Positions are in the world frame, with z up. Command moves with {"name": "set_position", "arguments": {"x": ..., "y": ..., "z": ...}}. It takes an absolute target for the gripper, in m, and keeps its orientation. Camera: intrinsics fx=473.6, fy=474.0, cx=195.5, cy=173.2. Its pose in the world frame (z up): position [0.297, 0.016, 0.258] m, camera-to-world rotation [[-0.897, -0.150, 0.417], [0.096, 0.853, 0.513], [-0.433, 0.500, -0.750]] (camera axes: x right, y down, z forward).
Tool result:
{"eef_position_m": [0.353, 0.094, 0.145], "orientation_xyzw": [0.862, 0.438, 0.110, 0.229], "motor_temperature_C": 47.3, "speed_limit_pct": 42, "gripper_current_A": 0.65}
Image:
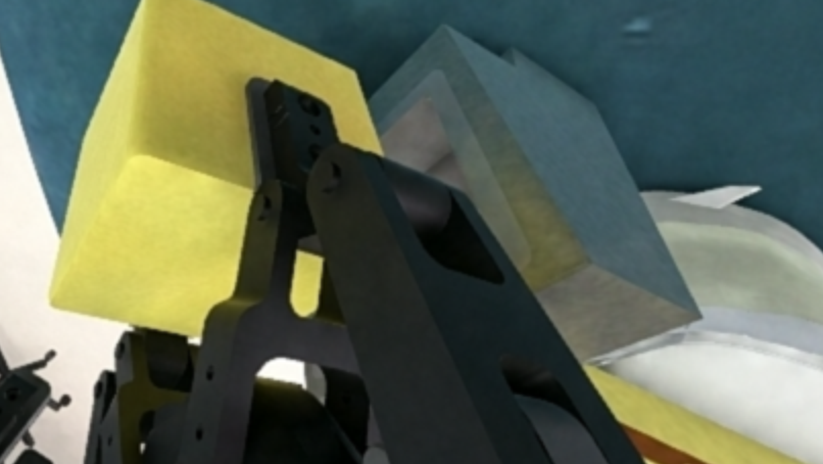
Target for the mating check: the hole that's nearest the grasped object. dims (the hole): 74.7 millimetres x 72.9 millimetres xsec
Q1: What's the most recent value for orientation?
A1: [0.862, 0.438, 0.110, 0.229]
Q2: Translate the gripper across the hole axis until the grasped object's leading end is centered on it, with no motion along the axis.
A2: {"name": "set_position", "arguments": {"x": 0.357, "y": 0.092, "z": 0.135}}
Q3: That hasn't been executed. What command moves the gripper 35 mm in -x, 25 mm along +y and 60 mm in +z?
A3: {"name": "set_position", "arguments": {"x": 0.318, "y": 0.119, "z": 0.205}}
